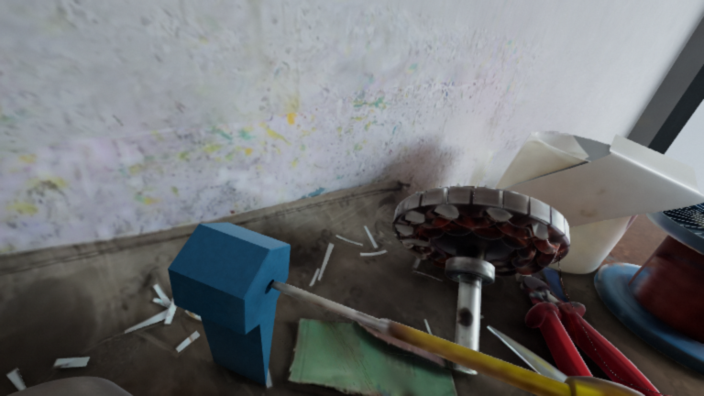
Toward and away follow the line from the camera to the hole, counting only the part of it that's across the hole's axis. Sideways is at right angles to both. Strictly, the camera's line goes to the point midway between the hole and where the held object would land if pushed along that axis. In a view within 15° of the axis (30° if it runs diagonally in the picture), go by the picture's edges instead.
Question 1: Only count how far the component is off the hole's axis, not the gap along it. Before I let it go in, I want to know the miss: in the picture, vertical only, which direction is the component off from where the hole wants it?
Up

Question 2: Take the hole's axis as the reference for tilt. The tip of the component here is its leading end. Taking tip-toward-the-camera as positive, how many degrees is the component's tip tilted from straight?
-6 degrees

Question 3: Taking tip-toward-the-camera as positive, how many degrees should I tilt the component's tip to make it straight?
6 degrees

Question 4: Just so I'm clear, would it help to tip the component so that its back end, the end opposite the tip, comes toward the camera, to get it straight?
No

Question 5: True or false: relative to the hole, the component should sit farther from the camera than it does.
True
